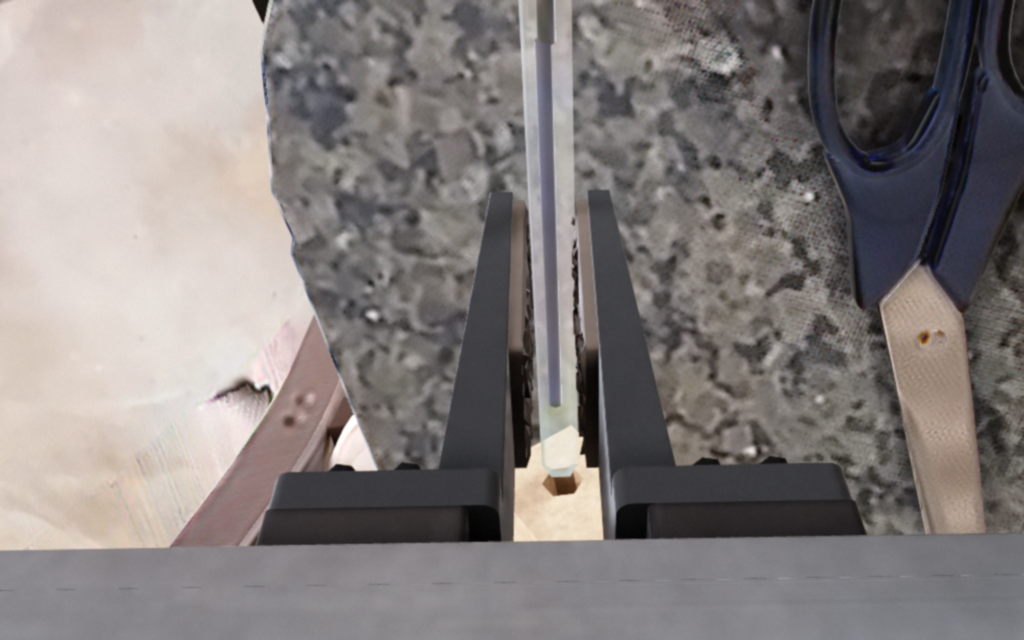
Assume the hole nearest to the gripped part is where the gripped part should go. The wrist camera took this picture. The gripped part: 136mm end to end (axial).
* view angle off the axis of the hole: 43°
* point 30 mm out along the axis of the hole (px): (541, 382)
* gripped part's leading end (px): (560, 465)
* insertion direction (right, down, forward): [0.18, 0.77, 0.62]
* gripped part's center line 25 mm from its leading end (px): (557, 386)
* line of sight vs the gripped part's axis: 40°
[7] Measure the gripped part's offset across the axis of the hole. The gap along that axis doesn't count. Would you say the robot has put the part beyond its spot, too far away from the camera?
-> Yes
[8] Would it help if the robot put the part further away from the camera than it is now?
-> No
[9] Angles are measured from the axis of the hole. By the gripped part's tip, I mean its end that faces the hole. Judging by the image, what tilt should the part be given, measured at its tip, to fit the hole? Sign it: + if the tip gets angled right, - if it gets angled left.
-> 7°
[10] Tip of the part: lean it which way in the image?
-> Right
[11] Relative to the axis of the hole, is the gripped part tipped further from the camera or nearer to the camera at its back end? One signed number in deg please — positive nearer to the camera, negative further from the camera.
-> 5
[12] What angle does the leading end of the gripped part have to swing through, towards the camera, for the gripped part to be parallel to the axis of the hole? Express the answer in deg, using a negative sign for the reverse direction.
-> 5
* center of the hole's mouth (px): (562, 481)
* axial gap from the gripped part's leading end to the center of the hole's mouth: 3.7 mm
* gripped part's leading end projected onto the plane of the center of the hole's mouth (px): (562, 476)
